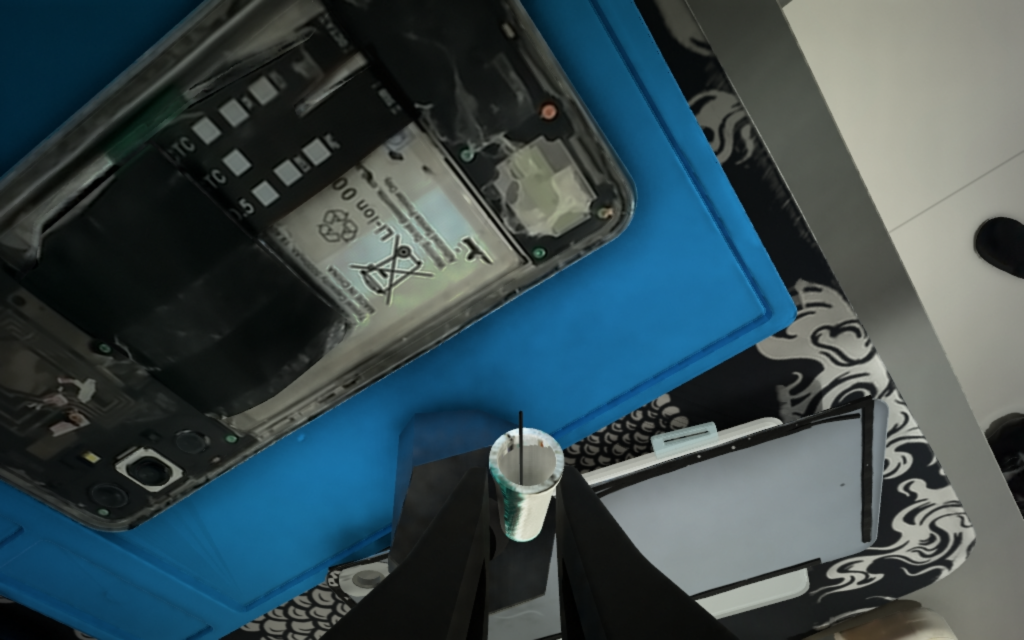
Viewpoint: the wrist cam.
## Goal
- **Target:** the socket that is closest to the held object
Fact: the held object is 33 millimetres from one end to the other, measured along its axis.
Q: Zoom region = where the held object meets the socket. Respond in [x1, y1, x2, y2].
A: [420, 380, 650, 610]
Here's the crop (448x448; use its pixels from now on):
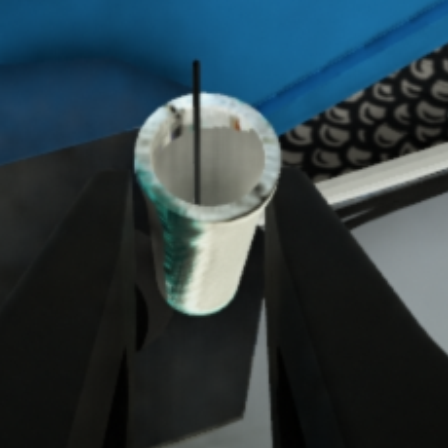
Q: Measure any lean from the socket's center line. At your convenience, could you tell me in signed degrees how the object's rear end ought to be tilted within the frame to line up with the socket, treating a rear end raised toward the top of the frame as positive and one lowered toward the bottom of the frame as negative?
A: -16°
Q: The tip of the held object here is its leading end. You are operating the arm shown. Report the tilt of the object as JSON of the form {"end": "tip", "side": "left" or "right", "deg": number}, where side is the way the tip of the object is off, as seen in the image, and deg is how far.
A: {"end": "tip", "side": "right", "deg": 8}
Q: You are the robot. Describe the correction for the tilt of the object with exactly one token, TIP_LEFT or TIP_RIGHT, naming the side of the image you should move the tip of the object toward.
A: TIP_LEFT
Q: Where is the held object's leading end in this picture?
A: (197, 279)
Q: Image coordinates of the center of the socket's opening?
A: (113, 288)
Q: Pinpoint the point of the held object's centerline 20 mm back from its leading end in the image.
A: (205, 164)
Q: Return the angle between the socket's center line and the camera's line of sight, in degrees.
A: 12
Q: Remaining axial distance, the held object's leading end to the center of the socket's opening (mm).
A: Unclear when looking along the axis: roughly 3 to 17 mm. A look from the side would help.
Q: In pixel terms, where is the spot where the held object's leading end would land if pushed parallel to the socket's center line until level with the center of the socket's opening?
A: (184, 292)
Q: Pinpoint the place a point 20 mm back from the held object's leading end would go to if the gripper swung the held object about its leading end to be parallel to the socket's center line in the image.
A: (241, 233)
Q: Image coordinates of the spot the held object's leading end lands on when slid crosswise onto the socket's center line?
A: (122, 274)
